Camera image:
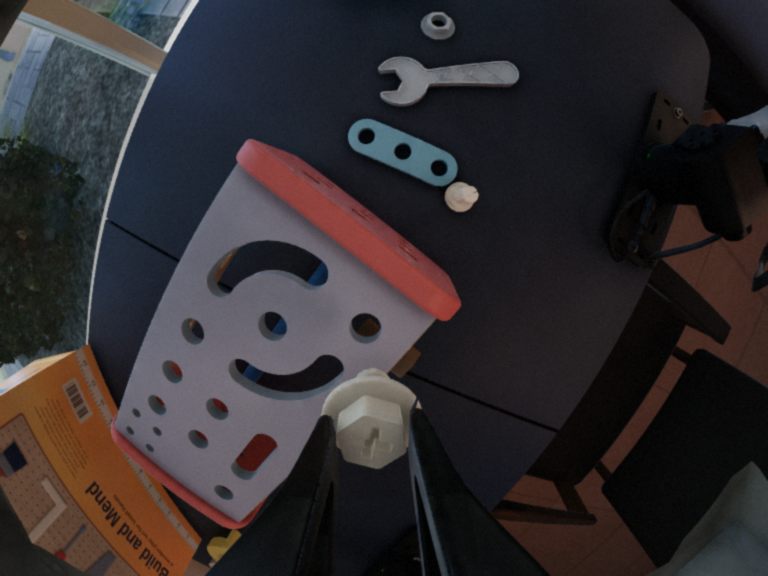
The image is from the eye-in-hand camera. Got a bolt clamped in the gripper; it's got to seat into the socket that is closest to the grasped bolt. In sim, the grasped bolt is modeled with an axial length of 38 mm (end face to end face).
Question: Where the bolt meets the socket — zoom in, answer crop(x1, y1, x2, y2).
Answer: crop(250, 300, 450, 500)
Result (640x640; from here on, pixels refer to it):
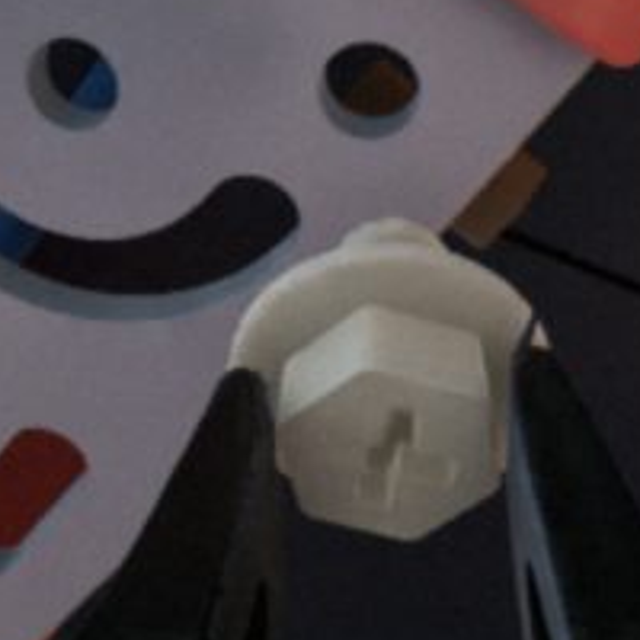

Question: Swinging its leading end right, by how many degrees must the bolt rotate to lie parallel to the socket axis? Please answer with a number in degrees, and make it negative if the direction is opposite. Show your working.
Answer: Leading end at (389, 260)
30 mm back along its center line: (386, 410)
If it were straight, that would be at (368, 402)
The difference has a component of 19.3 px right
At about 10.18 px/mm, that's 19.3 / 10.18 = 1.9 mm
Its rear end leans asin(1.9 / 30) = 4° that way, so its leading end points left
Final answer: 4

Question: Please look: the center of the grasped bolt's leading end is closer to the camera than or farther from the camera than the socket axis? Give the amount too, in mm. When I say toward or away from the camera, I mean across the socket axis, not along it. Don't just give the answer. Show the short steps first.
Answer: Leading end at (389, 260), socket at (368, 91)
Gap along the axis ≈ 35.0 mm
Pushed straight in, it lands at (405, 151)
Its miss has a component of 51.3 px farther from the camera
Scale that way ≈ 6.14 px/mm
Offset = 51.3 / 6.14 = 8.4 mm
Final answer: Farther, 8.4 mm

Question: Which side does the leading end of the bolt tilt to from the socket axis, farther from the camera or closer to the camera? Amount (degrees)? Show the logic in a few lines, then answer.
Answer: If it were straight, the bolt would be seen about 29° from end-on
It's seen about 30° from end-on
Its rear end leans 30 - 29 = 1° farther from the camera, so its leading end points closer to the camera
Final answer: Closer, 1°

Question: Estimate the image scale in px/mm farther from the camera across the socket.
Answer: 6.3

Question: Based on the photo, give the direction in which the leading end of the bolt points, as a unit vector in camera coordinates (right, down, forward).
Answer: [-0.02, -0.25, 0.97]

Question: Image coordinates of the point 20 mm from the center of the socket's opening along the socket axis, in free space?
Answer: (355, 142)

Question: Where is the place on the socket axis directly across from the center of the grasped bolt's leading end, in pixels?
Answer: (342, 189)
